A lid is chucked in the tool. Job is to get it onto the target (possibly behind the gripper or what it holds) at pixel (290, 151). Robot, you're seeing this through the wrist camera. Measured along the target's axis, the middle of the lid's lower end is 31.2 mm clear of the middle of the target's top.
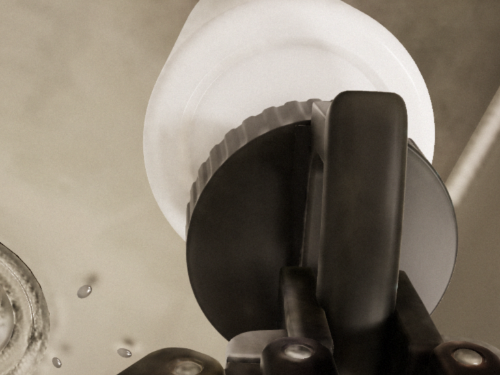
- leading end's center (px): [312, 223]
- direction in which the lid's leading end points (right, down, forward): [-0.03, -0.38, 0.93]
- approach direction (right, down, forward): [-0.01, -0.37, 0.93]
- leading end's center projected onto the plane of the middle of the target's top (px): [302, 189]
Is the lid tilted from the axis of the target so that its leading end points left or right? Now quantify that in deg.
left, 1.0°
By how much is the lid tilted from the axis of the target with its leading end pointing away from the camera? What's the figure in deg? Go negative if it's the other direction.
-0.7
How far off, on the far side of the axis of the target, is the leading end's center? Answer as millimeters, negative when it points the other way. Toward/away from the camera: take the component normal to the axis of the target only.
13
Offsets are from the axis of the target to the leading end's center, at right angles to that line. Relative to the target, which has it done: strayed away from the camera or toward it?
away
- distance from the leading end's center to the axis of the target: 13 mm
